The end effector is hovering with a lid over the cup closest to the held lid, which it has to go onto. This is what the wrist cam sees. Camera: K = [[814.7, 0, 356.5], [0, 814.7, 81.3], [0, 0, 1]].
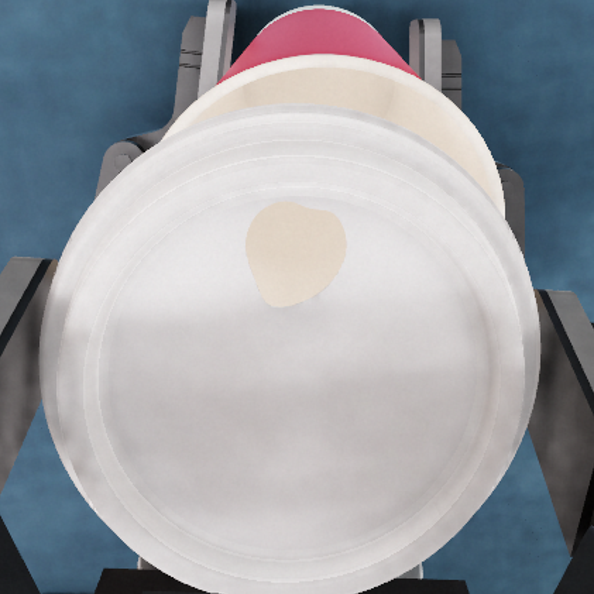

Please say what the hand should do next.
Tilt the lid's tail end 12° away from the camera, pivoting on its leading end. Shift the lid 5.1 mm right. Then guide it straight on.

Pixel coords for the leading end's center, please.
[295, 346]

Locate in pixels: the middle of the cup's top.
[323, 234]

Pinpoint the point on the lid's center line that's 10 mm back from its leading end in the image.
[295, 373]

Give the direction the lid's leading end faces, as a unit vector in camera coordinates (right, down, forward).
[-0.08, -0.09, 0.99]

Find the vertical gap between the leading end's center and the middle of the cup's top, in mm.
39.0

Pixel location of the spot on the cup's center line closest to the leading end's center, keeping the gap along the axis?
[326, 344]

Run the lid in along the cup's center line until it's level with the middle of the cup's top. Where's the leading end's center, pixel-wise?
[299, 235]

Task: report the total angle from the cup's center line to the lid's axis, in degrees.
12
